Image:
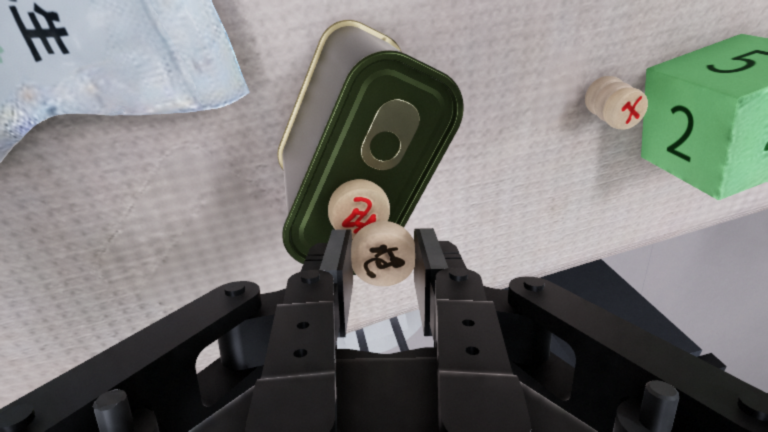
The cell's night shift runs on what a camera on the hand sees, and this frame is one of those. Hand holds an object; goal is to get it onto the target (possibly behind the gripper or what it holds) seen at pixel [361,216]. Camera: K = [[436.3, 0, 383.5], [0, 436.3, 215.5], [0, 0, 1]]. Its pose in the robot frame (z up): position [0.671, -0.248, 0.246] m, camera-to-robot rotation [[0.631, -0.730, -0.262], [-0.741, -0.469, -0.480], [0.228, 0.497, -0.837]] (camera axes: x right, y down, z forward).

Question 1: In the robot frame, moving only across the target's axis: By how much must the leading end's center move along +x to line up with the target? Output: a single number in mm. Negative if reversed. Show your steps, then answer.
Move right ≈ -3.5 mm, along [0.84, -0.54, 0.00]
Move to the far side ≈ -8.1 mm, along [-0.54, -0.84, 0.00]
x: -3.5 × 0.84 + -8.1 × -0.54 = 1.4 mm
=> 1.4
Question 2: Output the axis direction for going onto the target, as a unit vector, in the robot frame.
[0.00, 0.00, -1.00]
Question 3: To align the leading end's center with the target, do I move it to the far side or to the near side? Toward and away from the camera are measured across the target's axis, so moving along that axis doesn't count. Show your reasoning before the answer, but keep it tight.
Leading end at (383, 246), target at (361, 216)
Gap along the axis ≈ 12.9 mm
Pushed straight on, it lands at (375, 228)
Its miss has a component of 17.0 px to the far side
Scale that way ≈ 2.11 px/mm
Offset = 17.0 / 2.11 = 8.1 mm
=> Near side
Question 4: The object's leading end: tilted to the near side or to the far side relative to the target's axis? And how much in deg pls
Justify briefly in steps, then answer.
If it were straight, the object would be seen about 37° from end-on
It's seen about 33° from end-on
Its tail end leans 37 - 33 = 4° to the near side, so its leading end points to the far side
=> 4 degrees to the far side
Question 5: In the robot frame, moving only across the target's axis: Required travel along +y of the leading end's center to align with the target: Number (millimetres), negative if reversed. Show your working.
Move right ≈ -3.5 mm, along [0.84, -0.54, 0.00]
Move to the far side ≈ -8.1 mm, along [-0.54, -0.84, 0.00]
y: -3.5 × -0.54 + -8.1 × -0.84 = 8.7 mm
=> 8.7
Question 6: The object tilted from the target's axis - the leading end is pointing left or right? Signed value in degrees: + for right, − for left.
11
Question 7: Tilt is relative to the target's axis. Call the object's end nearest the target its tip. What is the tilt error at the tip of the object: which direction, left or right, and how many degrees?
Right, 11°
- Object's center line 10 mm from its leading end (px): (383, 262)
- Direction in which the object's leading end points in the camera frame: [-0.02, -0.49, 0.87]
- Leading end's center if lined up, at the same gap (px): (367, 233)
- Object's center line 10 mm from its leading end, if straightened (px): (389, 262)
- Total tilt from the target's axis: 12 degrees
